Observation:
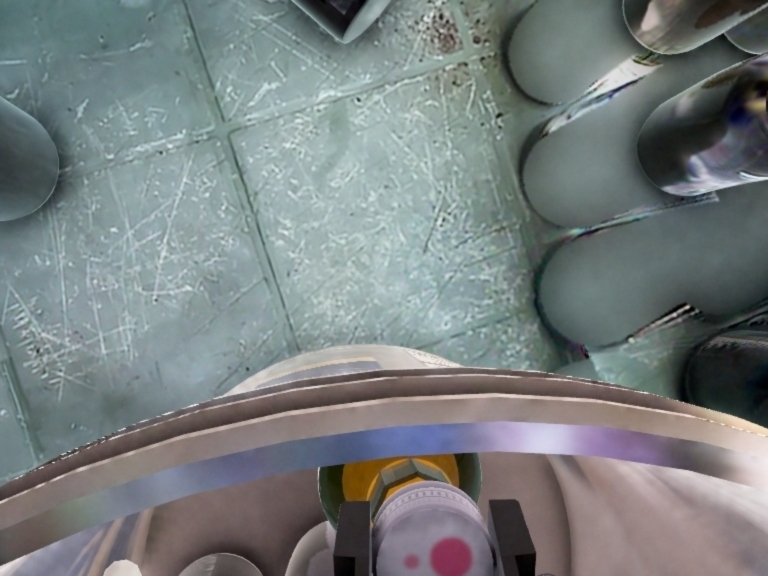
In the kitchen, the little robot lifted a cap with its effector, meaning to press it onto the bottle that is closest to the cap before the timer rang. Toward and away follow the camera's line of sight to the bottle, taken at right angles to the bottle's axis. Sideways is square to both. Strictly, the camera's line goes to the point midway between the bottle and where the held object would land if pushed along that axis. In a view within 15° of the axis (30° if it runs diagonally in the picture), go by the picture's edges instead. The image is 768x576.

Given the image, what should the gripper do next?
Swing the cap's tail end 5.0 deg right, pivoting on its leading end. Move the cap 5 mm to the near side. Then push it straight on.
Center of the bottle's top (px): (417,518)
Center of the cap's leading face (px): (429,538)
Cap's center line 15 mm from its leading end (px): (433,561)
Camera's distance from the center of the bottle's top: 19.3 cm
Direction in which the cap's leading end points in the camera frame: [-0.01, -0.01, 1.00]
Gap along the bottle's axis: 3 mm
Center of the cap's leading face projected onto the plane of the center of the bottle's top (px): (427,534)
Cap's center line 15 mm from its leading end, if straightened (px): (439,560)
